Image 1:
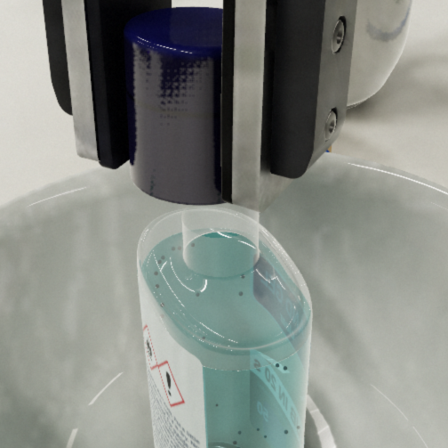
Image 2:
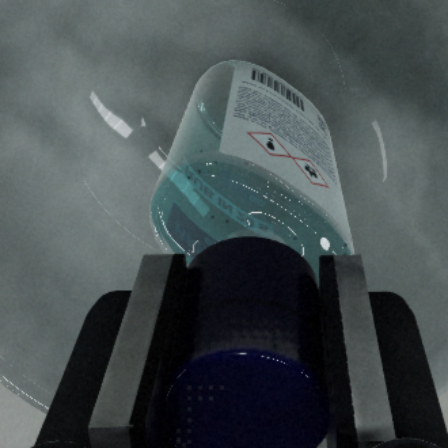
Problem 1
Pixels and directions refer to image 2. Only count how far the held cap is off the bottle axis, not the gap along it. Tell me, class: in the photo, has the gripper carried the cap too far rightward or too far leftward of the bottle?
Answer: It has carried it too far leftward.
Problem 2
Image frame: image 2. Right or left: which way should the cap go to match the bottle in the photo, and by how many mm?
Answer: Right, 0.6 mm
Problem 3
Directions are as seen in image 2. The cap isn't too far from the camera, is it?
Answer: No, it isn't.
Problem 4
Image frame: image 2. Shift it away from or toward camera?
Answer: Away
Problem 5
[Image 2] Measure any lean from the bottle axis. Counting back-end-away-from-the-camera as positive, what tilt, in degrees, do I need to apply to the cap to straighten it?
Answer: -6 degrees
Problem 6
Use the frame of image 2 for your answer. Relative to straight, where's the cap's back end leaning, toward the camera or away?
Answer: It's leaning away from the camera.
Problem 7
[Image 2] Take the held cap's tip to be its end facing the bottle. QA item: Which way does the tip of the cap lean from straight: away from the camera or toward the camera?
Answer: The tip leans 6° toward the camera.
